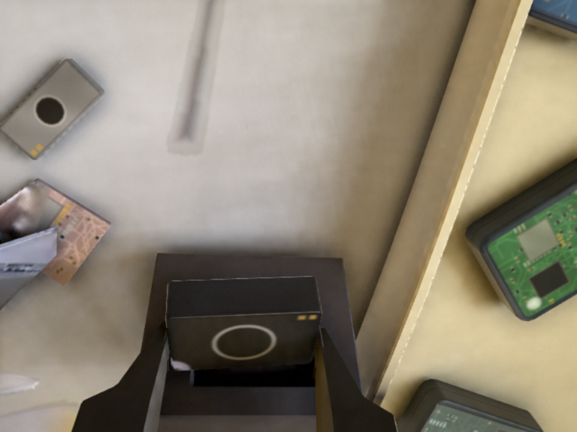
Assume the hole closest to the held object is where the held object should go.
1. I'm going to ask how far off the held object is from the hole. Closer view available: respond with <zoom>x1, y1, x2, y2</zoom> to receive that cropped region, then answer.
<zoom>110, 112, 430, 432</zoom>
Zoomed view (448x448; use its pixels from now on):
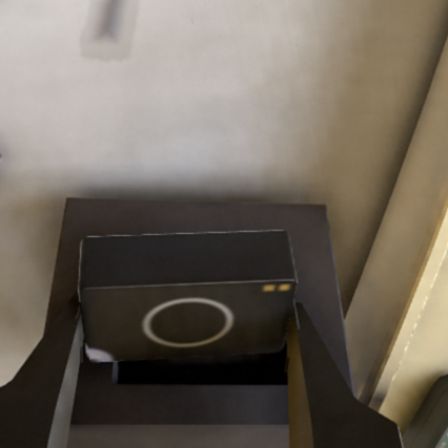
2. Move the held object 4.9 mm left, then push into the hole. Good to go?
No. That move goes the wrong way. Roll the held object 4° clockwise, as seen from its tail end. Shift the held object 4.9 mm right. Then slide it straight in.
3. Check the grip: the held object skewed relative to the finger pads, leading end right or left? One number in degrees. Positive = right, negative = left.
+2
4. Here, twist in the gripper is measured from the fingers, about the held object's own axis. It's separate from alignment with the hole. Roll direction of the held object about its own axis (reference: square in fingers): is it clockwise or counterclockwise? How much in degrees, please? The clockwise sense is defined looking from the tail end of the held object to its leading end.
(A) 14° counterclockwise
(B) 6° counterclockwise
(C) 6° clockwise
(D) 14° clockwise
B
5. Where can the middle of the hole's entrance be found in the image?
[208, 357]
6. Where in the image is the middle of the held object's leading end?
[185, 332]
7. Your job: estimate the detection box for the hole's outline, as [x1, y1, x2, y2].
[111, 330, 304, 385]
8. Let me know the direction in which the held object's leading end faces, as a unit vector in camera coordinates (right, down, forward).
[-0.08, 0.70, 0.71]
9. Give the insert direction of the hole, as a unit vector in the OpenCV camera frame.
[-0.09, 0.72, 0.69]
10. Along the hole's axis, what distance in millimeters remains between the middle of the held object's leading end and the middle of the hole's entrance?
7.7 mm
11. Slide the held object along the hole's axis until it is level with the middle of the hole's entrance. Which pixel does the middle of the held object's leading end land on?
[183, 354]
